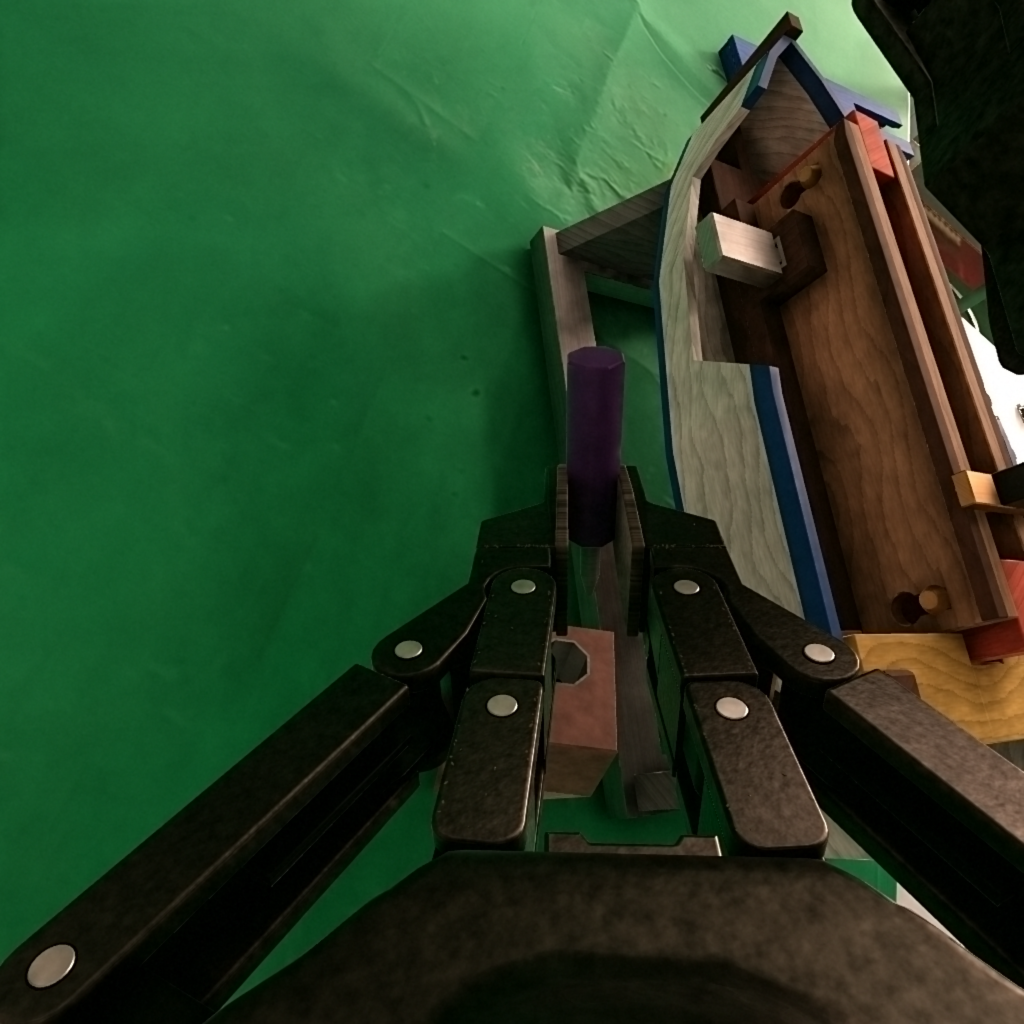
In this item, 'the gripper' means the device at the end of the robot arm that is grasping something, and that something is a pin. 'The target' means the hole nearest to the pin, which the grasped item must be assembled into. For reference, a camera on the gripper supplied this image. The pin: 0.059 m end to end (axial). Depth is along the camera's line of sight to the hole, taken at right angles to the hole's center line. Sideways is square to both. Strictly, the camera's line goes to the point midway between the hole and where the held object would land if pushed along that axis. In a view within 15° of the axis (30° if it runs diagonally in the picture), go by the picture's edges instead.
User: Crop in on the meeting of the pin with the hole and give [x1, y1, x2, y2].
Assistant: [440, 410, 800, 770]
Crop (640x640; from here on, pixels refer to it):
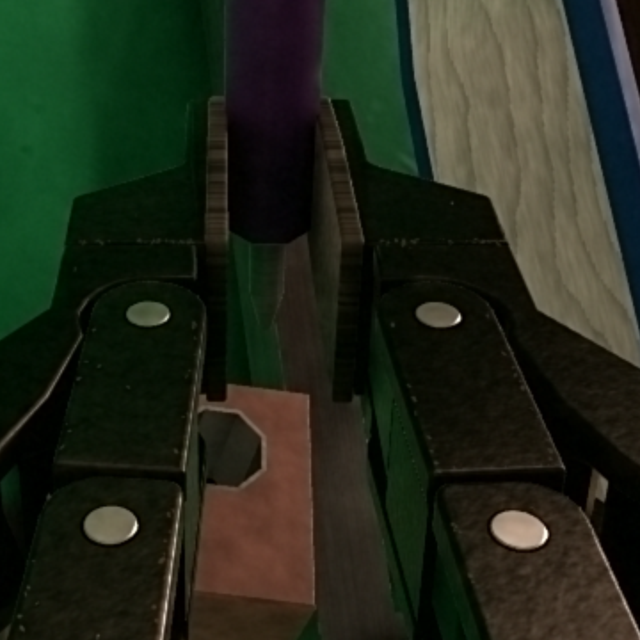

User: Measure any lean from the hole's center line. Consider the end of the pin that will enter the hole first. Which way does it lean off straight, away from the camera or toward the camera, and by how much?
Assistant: Toward the camera, 11.6°

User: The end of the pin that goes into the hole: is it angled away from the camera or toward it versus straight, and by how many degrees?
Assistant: Toward the camera, 11.6°

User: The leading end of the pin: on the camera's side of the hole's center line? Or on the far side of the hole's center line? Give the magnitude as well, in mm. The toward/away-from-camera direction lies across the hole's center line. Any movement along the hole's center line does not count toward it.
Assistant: 0 mm
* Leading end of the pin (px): (265, 326)
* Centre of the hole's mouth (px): (220, 447)
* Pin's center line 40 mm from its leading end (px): (272, 58)
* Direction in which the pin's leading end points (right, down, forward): [0.03, 0.83, 0.55]
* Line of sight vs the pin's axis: 50.5 deg
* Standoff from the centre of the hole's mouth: 31 mm
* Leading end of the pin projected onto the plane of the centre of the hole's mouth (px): (219, 445)
